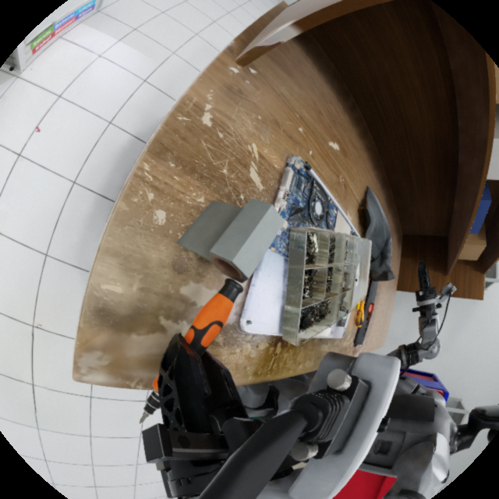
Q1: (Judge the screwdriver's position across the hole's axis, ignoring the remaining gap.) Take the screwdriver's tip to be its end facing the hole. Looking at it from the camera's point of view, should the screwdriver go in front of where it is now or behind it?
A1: front
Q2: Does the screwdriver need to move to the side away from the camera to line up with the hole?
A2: No
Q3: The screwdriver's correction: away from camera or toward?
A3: Toward the camera.
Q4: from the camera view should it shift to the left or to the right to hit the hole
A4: to the left
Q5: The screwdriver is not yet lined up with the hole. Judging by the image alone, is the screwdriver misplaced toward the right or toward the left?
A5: Toward the right
